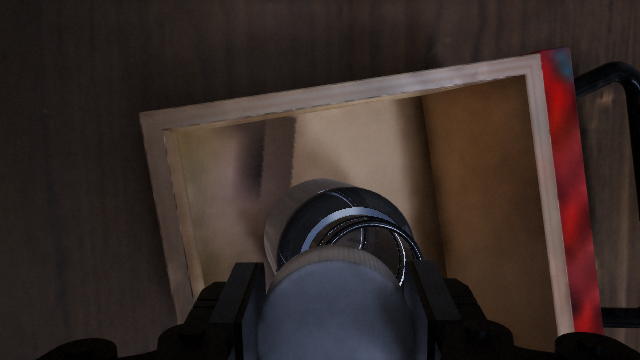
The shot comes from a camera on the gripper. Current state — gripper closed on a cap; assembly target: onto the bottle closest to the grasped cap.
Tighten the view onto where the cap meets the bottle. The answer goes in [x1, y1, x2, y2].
[110, 10, 460, 360]
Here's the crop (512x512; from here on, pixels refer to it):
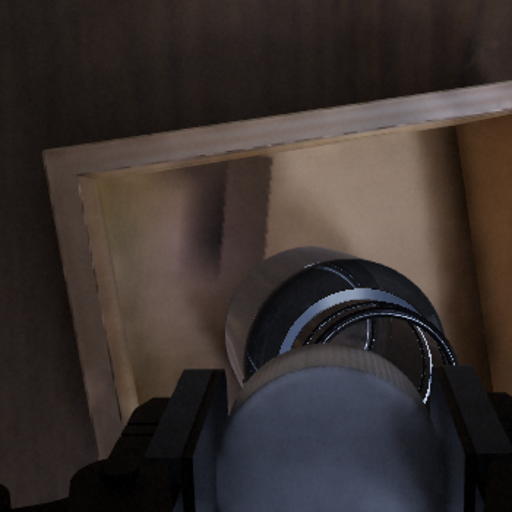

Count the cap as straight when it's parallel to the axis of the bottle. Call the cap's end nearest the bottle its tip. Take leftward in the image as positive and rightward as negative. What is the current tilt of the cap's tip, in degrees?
-12°

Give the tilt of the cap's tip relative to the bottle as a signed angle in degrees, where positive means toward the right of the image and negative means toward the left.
+12°

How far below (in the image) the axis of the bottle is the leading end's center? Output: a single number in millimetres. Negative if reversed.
6.3

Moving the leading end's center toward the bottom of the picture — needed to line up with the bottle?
no
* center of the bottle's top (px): (382, 391)
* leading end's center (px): (329, 445)
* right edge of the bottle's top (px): (464, 388)
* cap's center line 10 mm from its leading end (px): (329, 463)
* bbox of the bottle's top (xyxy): [297, 307, 463, 476]
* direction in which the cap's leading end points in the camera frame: [0.02, -0.09, 1.00]
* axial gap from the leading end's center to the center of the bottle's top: 12.1 mm
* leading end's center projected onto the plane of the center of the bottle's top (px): (315, 427)
